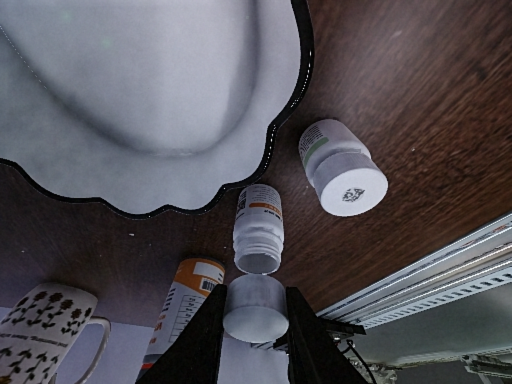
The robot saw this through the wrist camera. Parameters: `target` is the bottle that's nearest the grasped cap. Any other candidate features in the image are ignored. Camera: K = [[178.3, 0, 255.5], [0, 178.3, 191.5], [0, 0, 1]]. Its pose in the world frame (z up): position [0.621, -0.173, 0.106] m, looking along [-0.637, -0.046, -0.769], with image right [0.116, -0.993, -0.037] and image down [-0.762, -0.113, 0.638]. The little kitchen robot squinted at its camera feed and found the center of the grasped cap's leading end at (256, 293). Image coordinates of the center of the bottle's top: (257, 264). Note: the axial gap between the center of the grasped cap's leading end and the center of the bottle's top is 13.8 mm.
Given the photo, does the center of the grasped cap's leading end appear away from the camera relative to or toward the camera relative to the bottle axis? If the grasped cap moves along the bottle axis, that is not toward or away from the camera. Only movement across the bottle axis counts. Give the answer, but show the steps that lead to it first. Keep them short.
Leading end at (256, 293), bottle at (257, 264)
Gap along the axis ≈ 13.8 mm
Pushed straight on, it lands at (257, 267)
Its miss has a component of 2.7 px away from the camera
Scale that way ≈ 0.89 px/mm
Offset = 2.7 / 0.89 = 3.0 mm
=> away
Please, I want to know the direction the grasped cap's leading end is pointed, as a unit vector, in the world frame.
[-0.23, -0.02, -0.97]
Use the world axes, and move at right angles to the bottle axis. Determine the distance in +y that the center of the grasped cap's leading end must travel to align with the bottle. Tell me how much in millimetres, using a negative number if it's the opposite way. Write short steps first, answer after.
Move right ≈ 0.1 mm, along [0.10, -0.99, 0.00]
Move away from the camera ≈ -3.0 mm, along [-0.99, -0.10, 0.00]
y: 0.1 × -0.99 + -3.0 × -0.1 = 0.2 mm
=> 0.2
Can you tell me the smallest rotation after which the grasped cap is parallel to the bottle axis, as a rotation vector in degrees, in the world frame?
[1, -13, 0]
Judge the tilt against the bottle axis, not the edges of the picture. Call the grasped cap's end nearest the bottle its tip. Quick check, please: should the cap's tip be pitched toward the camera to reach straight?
Yes
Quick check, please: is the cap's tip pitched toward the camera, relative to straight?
No
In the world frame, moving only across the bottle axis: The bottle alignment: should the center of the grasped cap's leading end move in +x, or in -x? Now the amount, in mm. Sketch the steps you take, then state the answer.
Move right ≈ 0.1 mm, along [0.10, -0.99, 0.00]
Move away from the camera ≈ -3.0 mm, along [-0.99, -0.10, 0.00]
x: 0.1 × 0.1 + -3.0 × -0.99 = 3.0 mm
=> 3.0 mm +x
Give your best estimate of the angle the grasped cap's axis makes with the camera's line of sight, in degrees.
56
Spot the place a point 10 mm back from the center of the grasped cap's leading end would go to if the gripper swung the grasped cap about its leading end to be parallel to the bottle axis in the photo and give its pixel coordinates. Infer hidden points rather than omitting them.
(255, 316)
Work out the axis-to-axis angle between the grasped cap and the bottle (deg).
13
